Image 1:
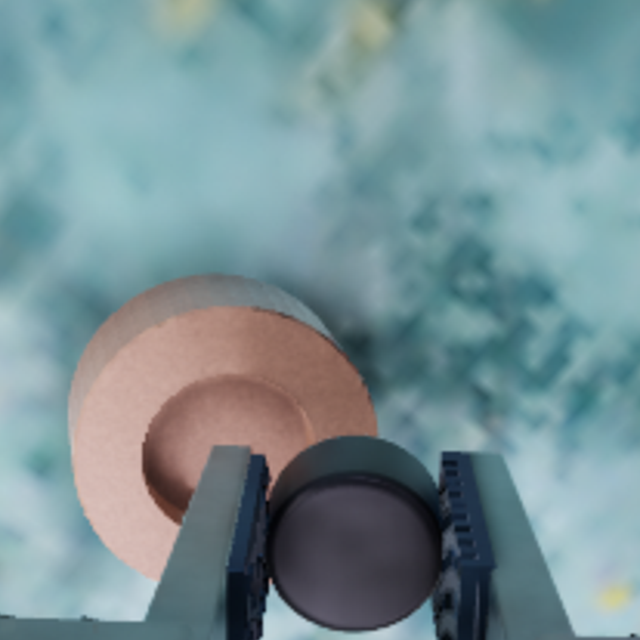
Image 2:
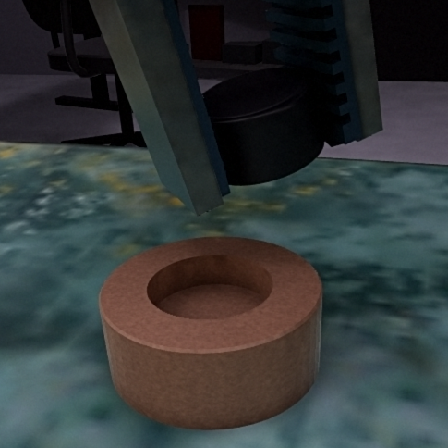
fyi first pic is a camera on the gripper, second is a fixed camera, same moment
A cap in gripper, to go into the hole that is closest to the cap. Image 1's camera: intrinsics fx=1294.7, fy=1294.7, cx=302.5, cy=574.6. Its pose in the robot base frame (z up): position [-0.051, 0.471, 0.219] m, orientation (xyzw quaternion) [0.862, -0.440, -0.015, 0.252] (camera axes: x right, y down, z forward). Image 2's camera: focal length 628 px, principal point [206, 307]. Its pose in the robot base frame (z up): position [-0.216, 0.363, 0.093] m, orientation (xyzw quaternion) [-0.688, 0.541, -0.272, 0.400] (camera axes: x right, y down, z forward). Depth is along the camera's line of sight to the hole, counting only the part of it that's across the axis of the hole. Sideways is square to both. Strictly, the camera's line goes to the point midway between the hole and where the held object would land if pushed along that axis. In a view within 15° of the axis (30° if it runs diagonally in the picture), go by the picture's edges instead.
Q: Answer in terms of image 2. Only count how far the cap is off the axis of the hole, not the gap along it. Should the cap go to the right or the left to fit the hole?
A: It should go to the left.
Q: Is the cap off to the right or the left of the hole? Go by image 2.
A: It's off to the right.
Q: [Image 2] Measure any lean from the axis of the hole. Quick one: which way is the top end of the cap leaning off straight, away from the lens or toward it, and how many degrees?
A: Toward the lens, 7°
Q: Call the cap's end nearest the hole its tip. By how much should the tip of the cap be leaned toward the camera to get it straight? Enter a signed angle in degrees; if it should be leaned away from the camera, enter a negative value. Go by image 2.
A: 7°
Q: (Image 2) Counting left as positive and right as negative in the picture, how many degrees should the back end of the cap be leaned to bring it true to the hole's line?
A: -12°
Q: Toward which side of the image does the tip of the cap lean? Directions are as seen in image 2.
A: Right
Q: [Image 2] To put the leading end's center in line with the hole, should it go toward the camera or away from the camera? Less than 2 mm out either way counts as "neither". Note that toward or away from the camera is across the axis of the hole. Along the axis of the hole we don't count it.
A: toward
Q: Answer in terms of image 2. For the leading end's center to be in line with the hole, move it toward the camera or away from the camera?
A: toward
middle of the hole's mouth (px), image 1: [229, 458]
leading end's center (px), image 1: [354, 515]
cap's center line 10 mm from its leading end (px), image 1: [354, 545]
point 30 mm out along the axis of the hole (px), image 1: [260, 534]
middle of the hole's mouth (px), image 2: [209, 284]
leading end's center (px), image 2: [264, 154]
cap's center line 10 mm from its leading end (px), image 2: [253, 110]
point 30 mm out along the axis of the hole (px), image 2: [201, 157]
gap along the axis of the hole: 0.0277 m
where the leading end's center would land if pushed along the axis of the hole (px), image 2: [265, 268]
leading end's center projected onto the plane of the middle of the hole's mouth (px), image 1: [316, 448]
